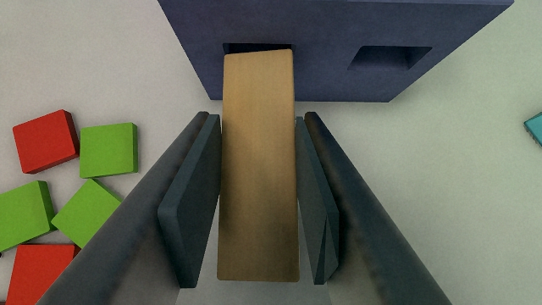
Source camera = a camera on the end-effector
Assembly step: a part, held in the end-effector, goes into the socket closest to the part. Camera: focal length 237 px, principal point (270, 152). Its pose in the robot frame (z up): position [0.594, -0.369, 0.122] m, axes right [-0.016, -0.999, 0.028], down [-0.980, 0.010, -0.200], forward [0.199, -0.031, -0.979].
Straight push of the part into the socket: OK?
No. Twist the part 9° clockwise, as seen from its rear end. Then push it straight in.

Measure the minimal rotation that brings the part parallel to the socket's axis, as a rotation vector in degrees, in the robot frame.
[0, 0, -1]

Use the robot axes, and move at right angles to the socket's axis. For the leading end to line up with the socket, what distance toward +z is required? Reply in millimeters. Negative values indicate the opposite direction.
0.5

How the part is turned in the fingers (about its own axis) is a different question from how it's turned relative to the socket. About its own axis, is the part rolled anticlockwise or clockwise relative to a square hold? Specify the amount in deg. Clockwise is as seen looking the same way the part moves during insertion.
Anticlockwise, 9°

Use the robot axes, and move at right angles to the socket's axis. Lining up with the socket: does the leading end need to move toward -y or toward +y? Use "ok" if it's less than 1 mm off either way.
ok

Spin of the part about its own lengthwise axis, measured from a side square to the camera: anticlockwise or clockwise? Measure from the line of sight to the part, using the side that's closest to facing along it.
Anticlockwise
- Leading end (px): (260, 62)
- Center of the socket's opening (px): (259, 57)
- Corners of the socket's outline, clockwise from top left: (221, 42), (296, 44), (291, 69), (228, 68)
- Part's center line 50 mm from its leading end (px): (260, 194)
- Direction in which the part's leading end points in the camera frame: [-0.01, -0.98, 0.21]
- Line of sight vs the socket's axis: 57°
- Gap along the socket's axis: 1.7 mm
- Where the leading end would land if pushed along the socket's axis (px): (260, 58)
